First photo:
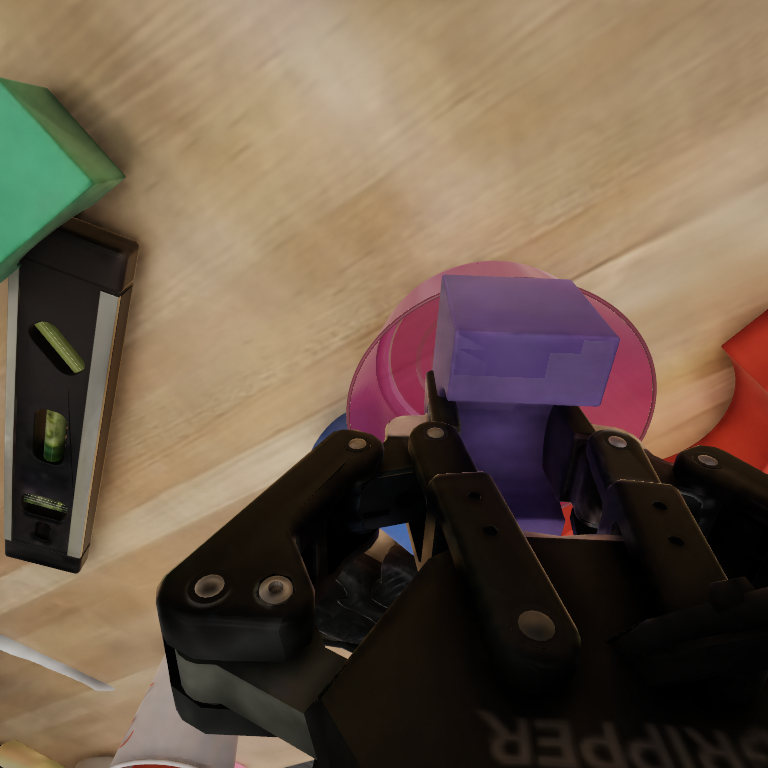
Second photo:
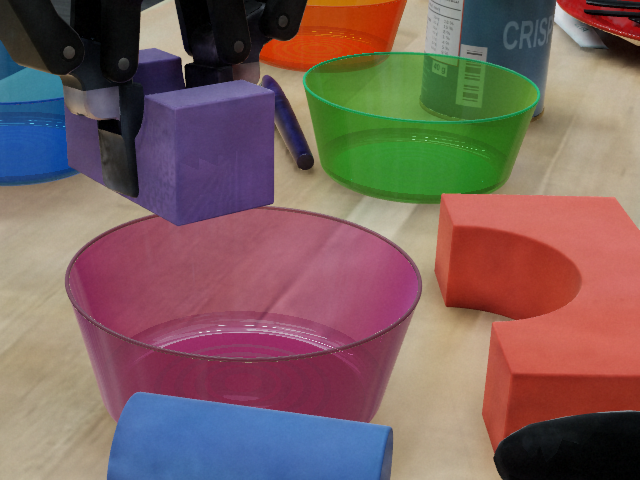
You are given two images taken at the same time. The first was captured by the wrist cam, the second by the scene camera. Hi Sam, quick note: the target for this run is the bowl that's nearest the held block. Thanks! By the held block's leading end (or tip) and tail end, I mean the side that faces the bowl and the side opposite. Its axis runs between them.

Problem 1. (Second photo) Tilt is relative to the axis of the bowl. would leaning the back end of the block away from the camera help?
no
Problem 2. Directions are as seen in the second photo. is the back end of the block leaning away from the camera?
yes
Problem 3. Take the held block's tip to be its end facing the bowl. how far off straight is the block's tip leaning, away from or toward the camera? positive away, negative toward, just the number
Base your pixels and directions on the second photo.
-3°
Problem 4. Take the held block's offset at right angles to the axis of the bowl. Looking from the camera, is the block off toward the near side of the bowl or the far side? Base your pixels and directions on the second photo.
Far side
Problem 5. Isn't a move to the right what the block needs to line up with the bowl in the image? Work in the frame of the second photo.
Yes
